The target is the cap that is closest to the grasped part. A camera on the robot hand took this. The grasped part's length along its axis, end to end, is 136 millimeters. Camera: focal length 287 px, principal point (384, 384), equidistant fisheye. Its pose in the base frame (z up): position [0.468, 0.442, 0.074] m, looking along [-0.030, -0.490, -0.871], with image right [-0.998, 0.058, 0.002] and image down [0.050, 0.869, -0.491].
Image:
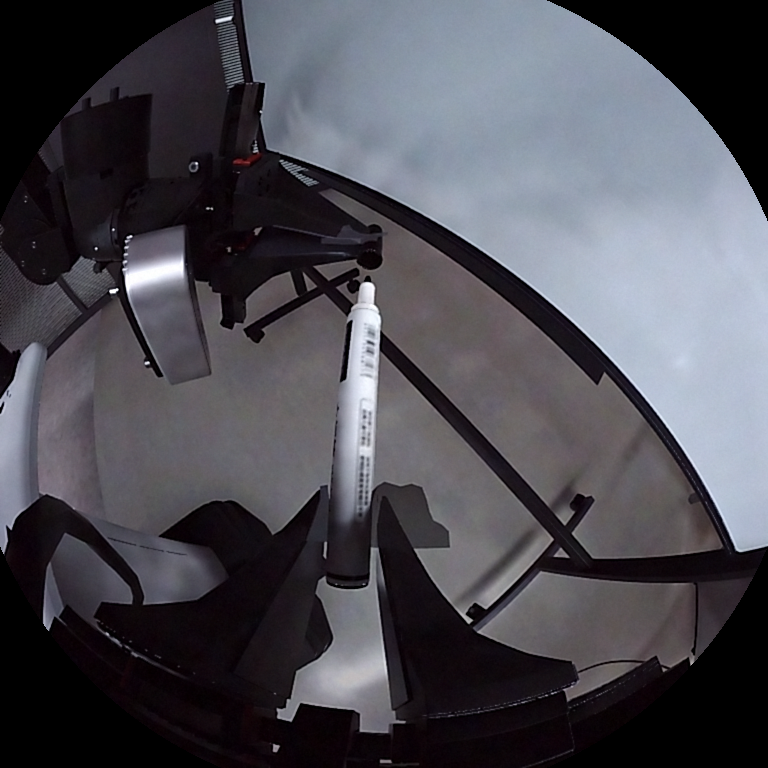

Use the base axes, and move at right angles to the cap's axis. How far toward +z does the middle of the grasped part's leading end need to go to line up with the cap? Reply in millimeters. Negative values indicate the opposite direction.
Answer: -3.2
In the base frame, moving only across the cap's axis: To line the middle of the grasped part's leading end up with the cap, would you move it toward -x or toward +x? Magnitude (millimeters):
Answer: +x, 0.6 mm
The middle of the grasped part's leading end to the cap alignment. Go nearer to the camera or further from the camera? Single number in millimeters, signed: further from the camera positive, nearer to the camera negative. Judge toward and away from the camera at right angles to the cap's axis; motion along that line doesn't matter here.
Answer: +3.2
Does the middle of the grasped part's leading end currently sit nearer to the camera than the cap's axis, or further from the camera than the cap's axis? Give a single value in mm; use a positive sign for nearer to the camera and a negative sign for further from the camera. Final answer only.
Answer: +3.2
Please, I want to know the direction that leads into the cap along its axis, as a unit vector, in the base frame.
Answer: [-0.09, -0.99, -0.06]
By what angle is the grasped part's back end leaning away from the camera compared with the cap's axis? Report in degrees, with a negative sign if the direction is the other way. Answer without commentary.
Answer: +10
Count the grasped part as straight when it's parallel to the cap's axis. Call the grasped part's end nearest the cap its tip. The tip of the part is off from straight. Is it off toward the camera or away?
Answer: toward
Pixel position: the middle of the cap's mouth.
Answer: (369, 260)
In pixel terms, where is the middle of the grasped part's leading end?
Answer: (368, 276)
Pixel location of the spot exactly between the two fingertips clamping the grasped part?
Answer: (352, 504)
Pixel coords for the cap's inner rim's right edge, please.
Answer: (380, 261)
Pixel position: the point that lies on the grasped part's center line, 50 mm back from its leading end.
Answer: (360, 363)
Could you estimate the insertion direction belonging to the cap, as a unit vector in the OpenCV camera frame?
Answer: [0.03, -0.84, 0.54]
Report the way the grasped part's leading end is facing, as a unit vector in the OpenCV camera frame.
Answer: [0.04, -0.92, 0.39]
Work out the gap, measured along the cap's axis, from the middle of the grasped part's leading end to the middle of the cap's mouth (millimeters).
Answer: 20.3 mm
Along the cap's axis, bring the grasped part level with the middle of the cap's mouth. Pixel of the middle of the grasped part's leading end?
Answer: (370, 255)
